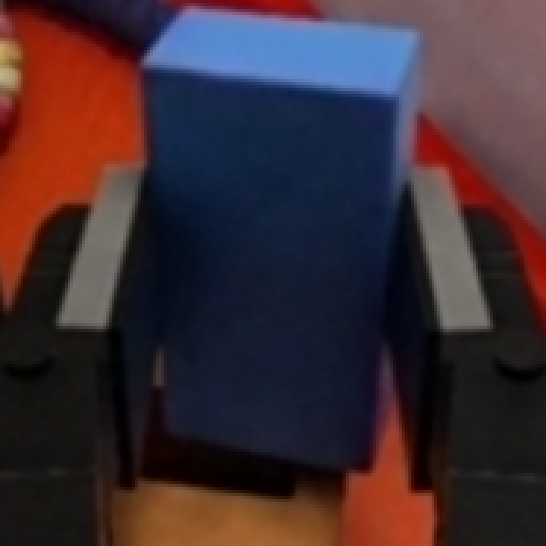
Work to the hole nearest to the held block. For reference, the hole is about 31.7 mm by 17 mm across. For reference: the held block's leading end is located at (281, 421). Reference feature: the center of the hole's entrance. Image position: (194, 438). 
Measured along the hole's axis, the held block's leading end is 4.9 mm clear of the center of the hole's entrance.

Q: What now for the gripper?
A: Swing the held block's back end 8° toward the camera, pivoting on its leading end. Roll it 8° counterclockwise, as seen from its back end. Shift the held block 12.6 mm left and 0.6 mm away from the camera. Then slide it straight in.
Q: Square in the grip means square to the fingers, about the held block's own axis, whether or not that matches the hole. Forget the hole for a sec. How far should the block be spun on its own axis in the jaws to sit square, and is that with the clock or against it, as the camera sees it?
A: 15 degrees against the clock
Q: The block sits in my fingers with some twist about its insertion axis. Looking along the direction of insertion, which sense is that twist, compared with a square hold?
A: Clockwise
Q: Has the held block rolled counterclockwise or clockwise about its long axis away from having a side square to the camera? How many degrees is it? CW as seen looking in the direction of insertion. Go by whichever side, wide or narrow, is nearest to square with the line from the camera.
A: clockwise, 16°
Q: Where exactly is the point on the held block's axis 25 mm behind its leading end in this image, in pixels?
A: (281, 287)
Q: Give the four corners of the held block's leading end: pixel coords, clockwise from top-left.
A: (199, 368), (394, 403), (372, 478), (165, 437)
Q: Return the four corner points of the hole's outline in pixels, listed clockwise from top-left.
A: (102, 378), (309, 405), (294, 500), (75, 469)
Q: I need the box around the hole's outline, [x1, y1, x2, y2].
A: [75, 378, 309, 500]
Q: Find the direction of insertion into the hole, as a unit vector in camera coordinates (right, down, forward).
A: [0.00, 0.80, 0.60]
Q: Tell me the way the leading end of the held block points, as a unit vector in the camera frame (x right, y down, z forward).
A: [0.03, 0.88, 0.47]
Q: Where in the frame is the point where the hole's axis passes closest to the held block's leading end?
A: (193, 418)
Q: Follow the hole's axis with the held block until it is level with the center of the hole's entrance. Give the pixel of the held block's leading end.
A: (281, 440)
